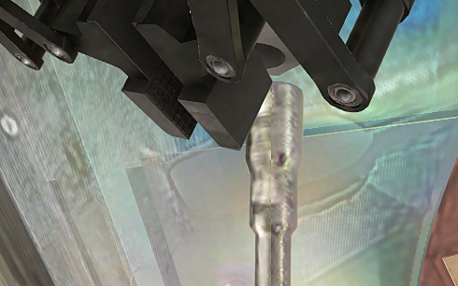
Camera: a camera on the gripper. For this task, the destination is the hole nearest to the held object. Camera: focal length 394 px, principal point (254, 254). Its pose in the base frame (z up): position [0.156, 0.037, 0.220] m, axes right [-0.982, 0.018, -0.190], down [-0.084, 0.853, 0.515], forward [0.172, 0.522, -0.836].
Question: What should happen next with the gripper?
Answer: Tilt the held object's back end 3° left and 7° away from the camera, pivoting on its leading end. Shift the held object 8.9 mm left and 2.2 mm away from the camera. Then guide it straight in.

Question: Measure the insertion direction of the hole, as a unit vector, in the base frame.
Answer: [0.00, -0.88, -0.47]

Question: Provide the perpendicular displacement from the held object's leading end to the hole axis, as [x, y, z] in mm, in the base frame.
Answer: [9.2, 0.3, -0.5]

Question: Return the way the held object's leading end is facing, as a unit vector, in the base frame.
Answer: [0.08, -0.82, -0.56]

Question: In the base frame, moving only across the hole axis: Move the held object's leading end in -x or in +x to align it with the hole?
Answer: +x

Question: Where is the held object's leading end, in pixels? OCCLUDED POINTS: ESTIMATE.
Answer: (274, 94)

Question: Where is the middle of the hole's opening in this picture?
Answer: (256, 56)

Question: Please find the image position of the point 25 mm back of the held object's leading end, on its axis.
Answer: (273, 152)

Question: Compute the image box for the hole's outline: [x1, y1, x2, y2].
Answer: [226, 42, 286, 69]

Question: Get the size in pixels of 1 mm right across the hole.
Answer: 2.4

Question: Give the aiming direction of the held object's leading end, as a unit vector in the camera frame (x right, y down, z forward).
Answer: [0.01, -1.00, 0.06]

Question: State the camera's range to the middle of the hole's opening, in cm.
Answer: 18.7 cm

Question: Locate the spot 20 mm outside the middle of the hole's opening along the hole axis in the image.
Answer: (252, 104)

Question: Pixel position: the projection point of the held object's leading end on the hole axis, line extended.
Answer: (253, 94)

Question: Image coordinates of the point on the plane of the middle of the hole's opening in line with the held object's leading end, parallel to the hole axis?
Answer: (277, 56)

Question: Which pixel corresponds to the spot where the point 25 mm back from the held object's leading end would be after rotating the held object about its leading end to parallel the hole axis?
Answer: (270, 154)
